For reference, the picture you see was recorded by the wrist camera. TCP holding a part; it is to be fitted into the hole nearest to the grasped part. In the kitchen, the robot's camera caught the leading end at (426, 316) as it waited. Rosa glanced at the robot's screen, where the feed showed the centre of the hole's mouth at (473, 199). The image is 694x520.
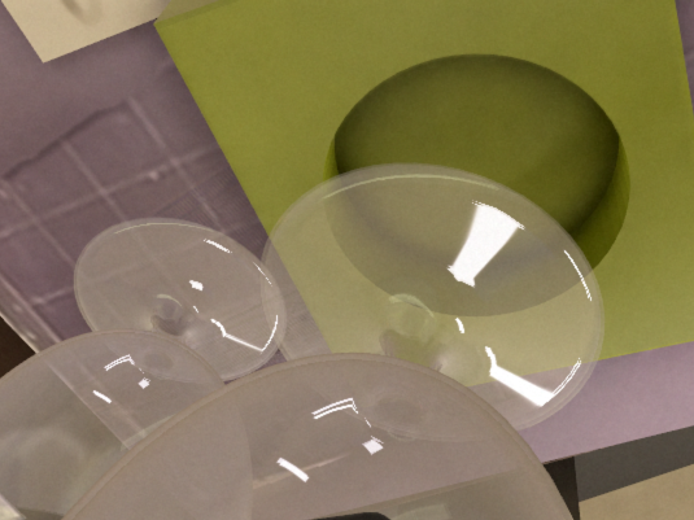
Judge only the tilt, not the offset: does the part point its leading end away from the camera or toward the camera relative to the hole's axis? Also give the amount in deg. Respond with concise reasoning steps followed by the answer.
Leading end at (426, 316)
30 mm back along its center line: (392, 426)
If it were straight, that would be at (417, 432)
The difference has a component of 2.7 px toward the camera
At about 4.1 px/mm, that's 2.7 / 4.1 = 0.7 mm
Its rear end leans asin(0.7 / 30) = 1° that way, so its leading end points away from the camera
Final answer: away, 1°
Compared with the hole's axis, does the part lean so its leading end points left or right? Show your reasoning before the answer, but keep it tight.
Leading end at (426, 316)
30 mm back along its center line: (392, 426)
If it were straight, that would be at (417, 432)
The difference has a component of 24.7 px left
At about 6.03 px/mm, that's 24.7 / 6.03 = 4.1 mm
Its rear end leans asin(4.1 / 30) = 8° that way, so its leading end points right
Final answer: right
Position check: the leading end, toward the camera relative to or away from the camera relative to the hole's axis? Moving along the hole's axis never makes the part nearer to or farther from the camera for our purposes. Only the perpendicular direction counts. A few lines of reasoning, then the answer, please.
Leading end at (426, 316), hole at (473, 199)
Gap along the axis ≈ 48.4 mm
Pushed straight in, it lands at (436, 183)
Its miss has a component of 14.6 px toward the camera
Scale that way ≈ 3.63 px/mm
Offset = 14.6 / 3.63 = 4.0 mm
Final answer: toward
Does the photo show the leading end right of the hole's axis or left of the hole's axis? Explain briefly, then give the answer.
Leading end at (426, 316), hole at (473, 199)
Gap along the axis ≈ 48.4 mm
Pushed straight in, it lands at (436, 183)
Its miss has a component of 37.7 px left
Scale that way ≈ 4.24 px/mm
Offset = 37.7 / 4.24 = 8.9 mm
Final answer: left
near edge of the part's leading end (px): (430, 161)
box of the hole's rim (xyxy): [322, 54, 630, 316]
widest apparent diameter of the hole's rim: 307 px
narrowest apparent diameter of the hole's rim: 261 px
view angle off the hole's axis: 32°
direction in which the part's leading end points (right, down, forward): [0.21, -0.61, 0.77]
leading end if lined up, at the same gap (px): (471, 334)
